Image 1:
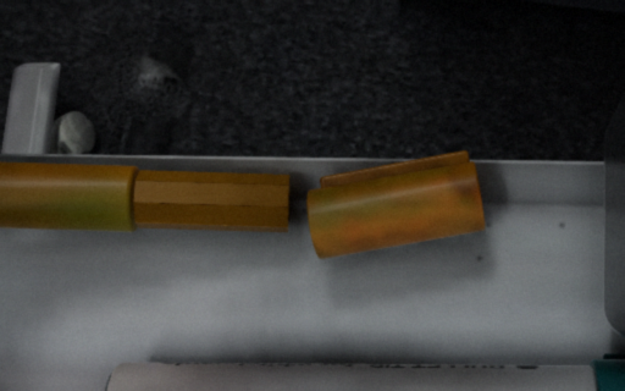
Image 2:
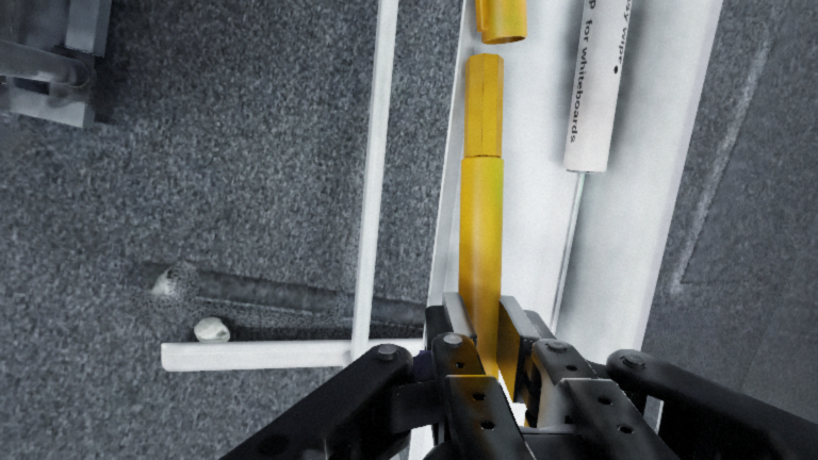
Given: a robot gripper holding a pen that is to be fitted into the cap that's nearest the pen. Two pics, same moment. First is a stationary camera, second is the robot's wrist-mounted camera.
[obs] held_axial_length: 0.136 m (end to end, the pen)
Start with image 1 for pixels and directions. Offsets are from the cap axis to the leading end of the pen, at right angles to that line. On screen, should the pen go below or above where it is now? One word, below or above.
below
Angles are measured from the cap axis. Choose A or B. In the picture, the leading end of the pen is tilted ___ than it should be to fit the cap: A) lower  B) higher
A
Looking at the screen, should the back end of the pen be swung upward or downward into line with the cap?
downward
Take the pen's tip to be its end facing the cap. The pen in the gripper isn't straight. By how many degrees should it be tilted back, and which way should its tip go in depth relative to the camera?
10°, tip toward the camera
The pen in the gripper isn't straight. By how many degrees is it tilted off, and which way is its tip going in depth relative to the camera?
10°, tip away from the camera
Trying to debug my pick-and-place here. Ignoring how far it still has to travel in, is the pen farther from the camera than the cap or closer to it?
Farther
